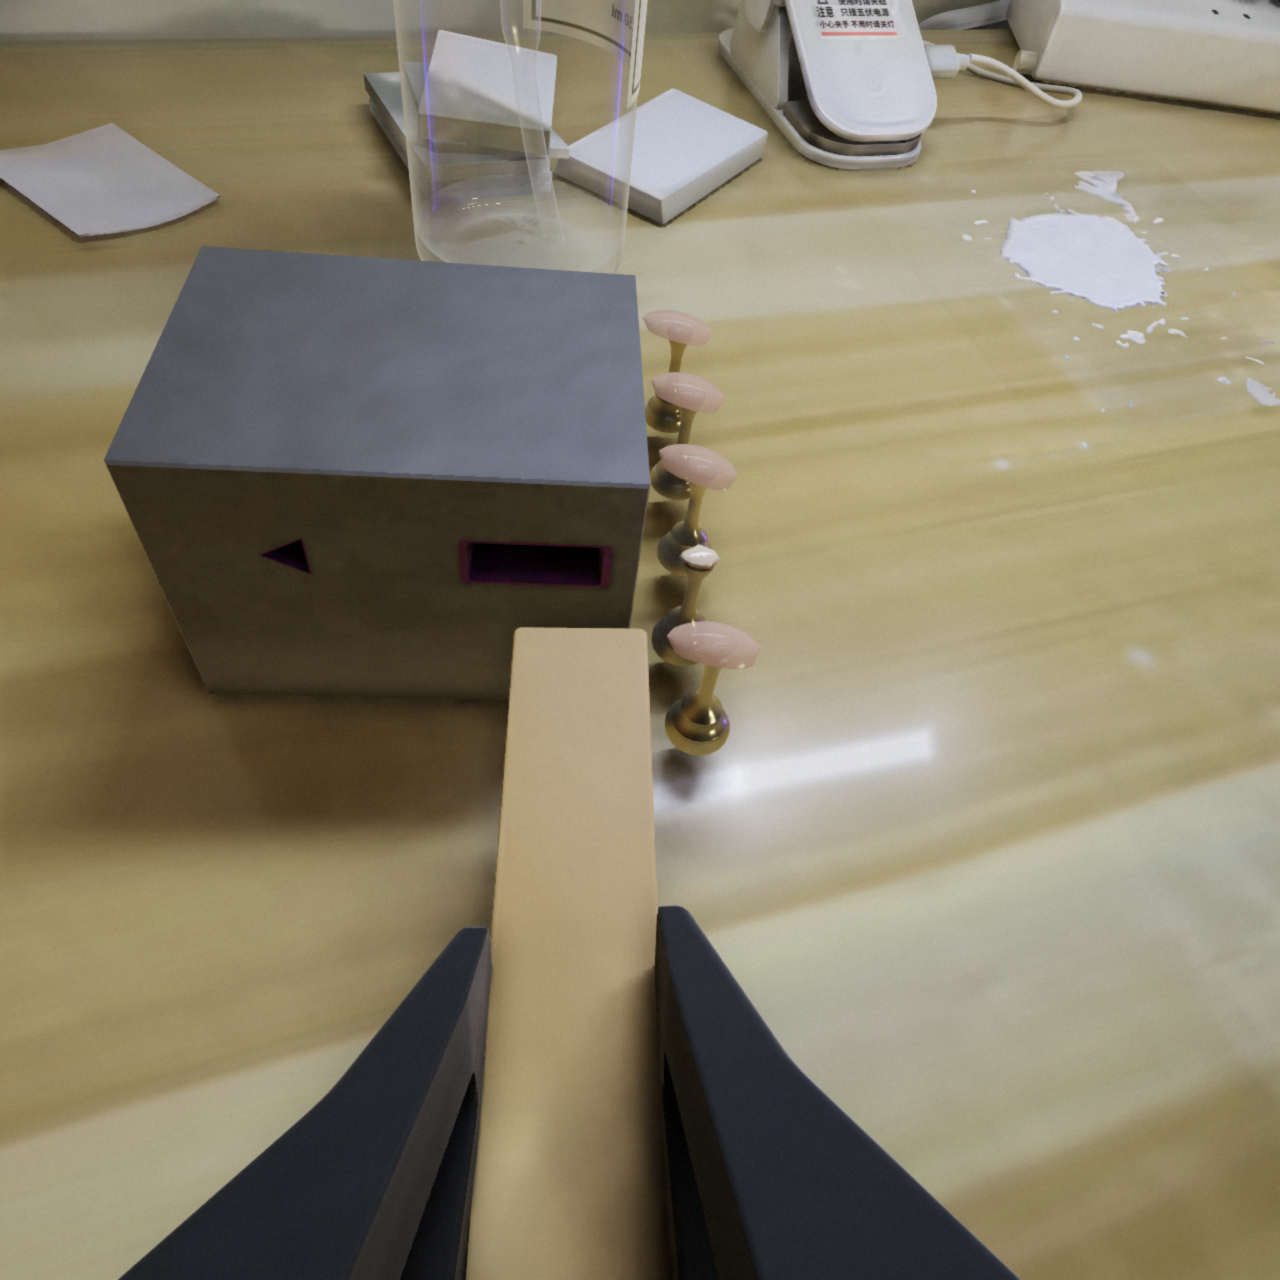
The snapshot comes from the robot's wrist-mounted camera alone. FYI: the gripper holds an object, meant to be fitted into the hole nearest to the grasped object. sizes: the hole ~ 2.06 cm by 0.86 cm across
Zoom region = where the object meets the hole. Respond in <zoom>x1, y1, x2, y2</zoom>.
<zoom>250, 390, 950, 1090</zoom>
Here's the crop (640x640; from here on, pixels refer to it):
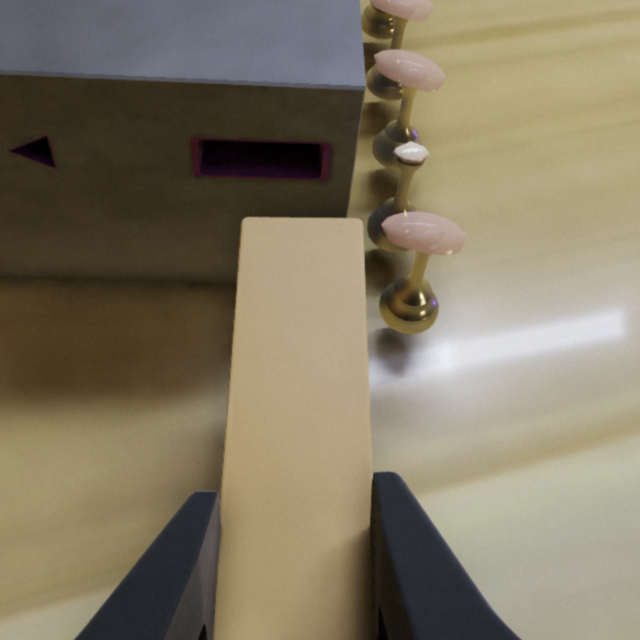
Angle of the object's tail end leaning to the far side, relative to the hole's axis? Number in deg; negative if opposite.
-1
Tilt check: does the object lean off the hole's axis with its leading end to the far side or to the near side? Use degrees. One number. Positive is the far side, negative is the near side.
1
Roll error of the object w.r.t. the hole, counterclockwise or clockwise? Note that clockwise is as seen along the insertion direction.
Counterclockwise
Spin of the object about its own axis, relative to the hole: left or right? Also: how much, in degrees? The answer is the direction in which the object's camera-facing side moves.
Left, 3°
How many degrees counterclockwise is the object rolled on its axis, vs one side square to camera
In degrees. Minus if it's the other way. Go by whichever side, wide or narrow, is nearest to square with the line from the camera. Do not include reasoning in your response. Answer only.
1
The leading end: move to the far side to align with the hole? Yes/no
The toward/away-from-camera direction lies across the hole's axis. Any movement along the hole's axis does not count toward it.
No
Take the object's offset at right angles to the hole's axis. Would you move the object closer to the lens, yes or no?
Yes
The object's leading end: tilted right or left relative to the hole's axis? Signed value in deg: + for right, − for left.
1
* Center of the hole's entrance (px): (261, 159)
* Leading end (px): (302, 230)
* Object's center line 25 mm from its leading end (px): (299, 364)
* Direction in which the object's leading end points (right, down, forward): [-0.02, -0.78, 0.63]
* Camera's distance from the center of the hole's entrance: 14.6 cm
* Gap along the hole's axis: 11.8 mm
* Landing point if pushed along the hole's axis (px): (302, 176)
